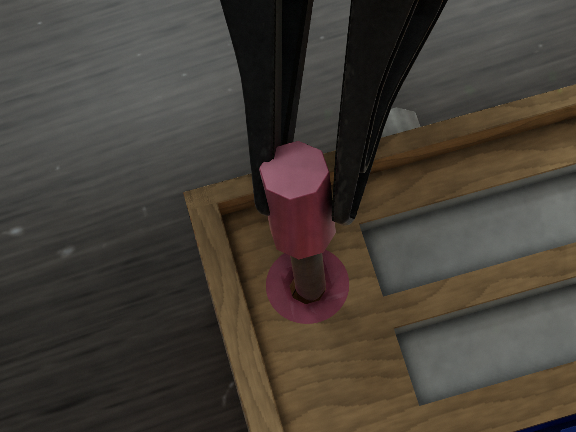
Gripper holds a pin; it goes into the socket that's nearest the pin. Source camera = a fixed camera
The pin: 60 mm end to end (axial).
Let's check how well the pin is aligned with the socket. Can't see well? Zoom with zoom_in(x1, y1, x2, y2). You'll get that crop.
zoom_in(250, 230, 390, 370)
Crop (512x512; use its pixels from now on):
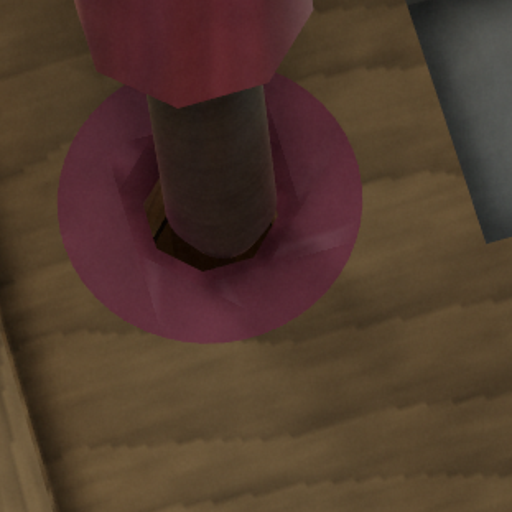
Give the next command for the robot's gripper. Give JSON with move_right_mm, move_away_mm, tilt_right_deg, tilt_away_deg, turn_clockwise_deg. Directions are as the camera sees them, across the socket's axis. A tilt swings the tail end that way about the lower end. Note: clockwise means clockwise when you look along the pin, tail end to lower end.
{"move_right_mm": -0.9, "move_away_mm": 2.7, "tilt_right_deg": 1, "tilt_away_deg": -6, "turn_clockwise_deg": 0}
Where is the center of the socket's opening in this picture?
(209,199)
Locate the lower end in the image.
(224,227)
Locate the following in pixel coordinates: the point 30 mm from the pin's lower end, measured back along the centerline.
(194,19)
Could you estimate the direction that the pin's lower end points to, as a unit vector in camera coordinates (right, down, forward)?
[0.08, 0.51, 0.86]
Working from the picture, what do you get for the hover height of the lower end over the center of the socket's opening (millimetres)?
1.1 mm
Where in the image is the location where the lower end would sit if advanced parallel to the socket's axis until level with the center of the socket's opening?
(224,233)
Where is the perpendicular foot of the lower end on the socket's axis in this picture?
(209,194)
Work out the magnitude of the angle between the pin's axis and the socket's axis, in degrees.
7 deg
